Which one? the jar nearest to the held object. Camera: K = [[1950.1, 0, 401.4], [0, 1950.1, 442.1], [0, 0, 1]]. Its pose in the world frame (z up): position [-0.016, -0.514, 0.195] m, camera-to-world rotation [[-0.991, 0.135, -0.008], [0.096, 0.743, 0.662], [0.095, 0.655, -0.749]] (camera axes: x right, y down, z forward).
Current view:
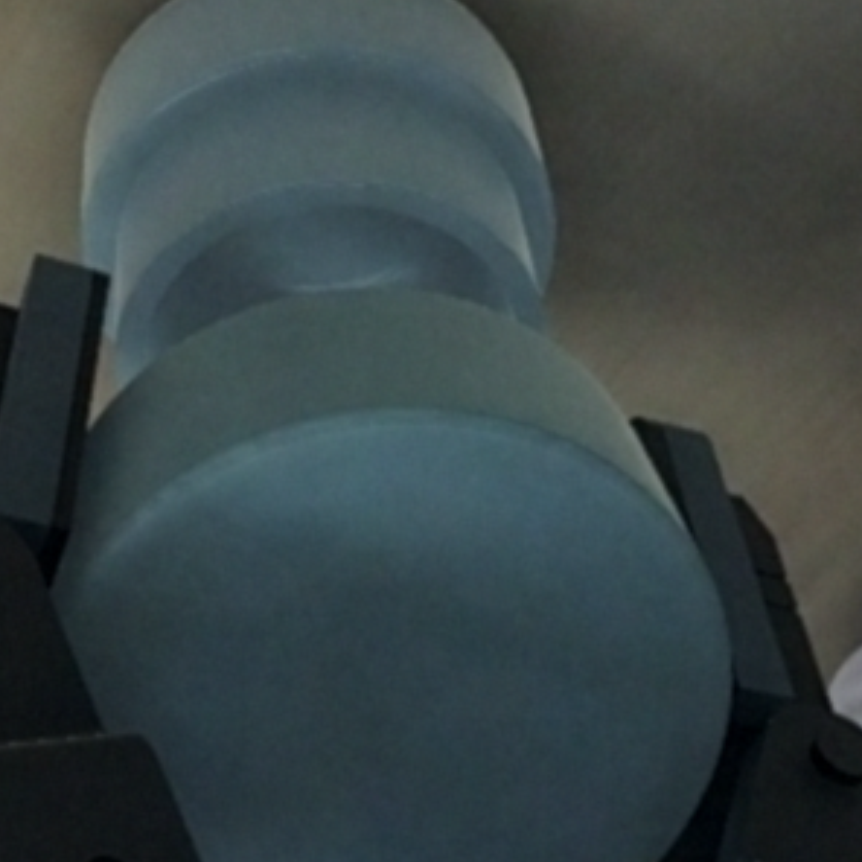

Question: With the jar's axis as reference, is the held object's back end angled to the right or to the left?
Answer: Right

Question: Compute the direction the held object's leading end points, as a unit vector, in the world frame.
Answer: [0.06, 0.24, -0.97]

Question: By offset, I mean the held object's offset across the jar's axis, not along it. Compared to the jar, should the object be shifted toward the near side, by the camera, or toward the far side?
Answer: Toward the far side, 5 mm.

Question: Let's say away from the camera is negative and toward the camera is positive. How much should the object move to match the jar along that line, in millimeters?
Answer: -5 mm

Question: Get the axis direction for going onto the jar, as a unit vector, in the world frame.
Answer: [0.00, 0.00, -1.00]

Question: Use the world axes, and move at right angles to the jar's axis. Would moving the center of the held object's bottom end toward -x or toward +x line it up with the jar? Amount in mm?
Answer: 0 mm

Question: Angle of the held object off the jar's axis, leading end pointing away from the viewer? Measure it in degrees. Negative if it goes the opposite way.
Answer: 14

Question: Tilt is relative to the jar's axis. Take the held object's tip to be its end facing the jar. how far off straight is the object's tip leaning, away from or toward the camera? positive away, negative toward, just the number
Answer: +14°

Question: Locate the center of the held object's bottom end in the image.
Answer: (356, 574)

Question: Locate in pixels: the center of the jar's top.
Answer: (332, 362)

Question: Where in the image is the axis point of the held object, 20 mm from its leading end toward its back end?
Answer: (385, 706)

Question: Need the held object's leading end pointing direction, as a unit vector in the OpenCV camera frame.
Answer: [-0.13, -0.45, 0.88]

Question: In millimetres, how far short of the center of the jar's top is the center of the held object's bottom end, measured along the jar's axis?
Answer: 36 mm

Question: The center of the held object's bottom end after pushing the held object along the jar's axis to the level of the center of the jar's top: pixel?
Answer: (328, 321)

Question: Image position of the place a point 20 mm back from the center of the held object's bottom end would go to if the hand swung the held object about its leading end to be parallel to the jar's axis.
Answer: (376, 755)

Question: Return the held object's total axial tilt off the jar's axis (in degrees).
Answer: 14°
